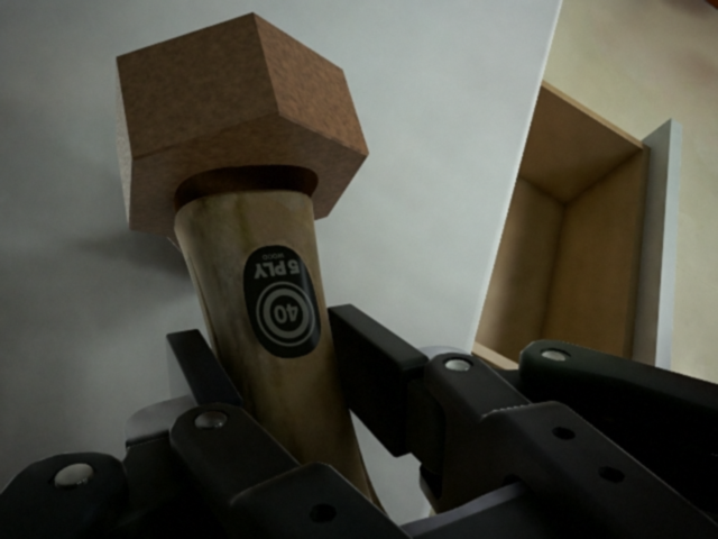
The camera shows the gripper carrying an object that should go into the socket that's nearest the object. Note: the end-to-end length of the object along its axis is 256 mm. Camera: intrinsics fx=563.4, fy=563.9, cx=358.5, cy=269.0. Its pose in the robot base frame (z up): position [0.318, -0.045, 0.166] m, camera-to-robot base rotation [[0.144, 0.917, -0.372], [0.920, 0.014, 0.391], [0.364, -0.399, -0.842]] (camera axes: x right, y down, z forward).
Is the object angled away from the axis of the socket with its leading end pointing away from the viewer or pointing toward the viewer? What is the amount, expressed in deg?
Toward, 1°
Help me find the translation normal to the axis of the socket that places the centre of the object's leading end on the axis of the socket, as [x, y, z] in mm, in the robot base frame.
[-0.1, 1.0, 2.9]
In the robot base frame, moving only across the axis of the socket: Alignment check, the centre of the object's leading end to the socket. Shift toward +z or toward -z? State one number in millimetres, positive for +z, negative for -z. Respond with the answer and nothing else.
2.9
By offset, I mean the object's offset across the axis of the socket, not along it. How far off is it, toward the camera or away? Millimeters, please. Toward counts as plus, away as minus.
-2.5 mm
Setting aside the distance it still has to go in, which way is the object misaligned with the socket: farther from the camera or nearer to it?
Farther
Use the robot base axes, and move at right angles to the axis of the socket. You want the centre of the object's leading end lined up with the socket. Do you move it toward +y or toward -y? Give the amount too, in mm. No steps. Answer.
+y, 1.0 mm
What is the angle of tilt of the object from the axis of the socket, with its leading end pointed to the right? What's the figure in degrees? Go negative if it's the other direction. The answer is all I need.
1
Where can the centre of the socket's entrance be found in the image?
(248,193)
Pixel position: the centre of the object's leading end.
(244,210)
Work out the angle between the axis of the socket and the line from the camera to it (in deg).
61°
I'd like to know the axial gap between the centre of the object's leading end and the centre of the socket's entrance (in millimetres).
3.0 mm
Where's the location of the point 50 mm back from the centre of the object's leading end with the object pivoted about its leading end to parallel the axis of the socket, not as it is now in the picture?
(288,407)
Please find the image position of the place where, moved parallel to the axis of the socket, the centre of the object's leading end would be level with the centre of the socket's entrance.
(242,199)
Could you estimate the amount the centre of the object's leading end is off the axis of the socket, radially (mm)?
3.1 mm
